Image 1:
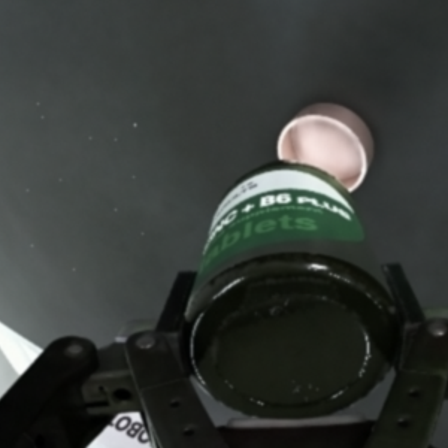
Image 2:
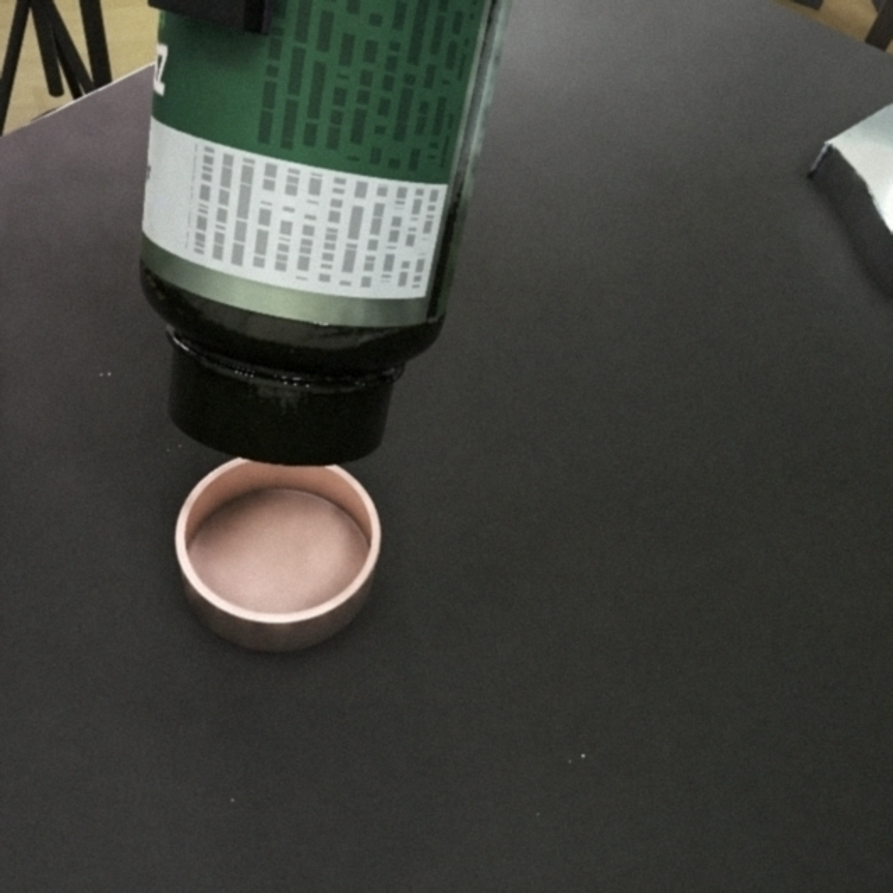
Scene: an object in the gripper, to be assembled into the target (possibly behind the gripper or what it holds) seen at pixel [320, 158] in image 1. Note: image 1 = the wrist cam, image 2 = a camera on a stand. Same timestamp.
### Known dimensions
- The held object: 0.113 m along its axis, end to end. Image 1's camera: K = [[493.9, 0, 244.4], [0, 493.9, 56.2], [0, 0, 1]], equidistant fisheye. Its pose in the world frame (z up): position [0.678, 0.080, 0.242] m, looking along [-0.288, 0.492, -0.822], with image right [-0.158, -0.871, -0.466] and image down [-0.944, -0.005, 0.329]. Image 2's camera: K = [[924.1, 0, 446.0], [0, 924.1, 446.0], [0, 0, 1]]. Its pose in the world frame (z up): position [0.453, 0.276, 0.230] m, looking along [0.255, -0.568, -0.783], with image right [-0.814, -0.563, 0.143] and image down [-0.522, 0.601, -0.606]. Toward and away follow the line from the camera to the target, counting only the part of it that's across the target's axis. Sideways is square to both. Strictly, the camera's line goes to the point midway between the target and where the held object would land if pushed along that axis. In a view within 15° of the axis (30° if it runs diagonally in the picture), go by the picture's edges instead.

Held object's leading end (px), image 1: [286, 205]
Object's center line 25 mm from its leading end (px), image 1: [287, 227]
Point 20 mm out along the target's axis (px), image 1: [307, 176]
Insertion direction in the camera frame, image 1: [0.47, -0.33, 0.82]
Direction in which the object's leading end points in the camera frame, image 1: [0.06, -0.10, 0.99]
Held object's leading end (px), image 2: [278, 419]
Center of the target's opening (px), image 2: [280, 531]
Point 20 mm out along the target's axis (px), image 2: [280, 487]
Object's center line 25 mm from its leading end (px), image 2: [293, 312]
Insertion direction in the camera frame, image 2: [-0.14, 0.61, 0.78]
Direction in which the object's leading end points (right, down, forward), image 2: [-0.20, 0.90, 0.39]
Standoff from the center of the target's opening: 4.7 cm
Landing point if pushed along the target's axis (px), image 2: [278, 531]
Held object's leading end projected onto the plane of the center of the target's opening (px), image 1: [319, 157]
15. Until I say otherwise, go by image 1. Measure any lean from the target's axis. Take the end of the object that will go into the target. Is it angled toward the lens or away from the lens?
Away from the lens
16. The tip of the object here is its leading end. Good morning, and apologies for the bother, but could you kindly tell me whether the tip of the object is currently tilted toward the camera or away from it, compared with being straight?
Away
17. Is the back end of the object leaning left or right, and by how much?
Right, 14°
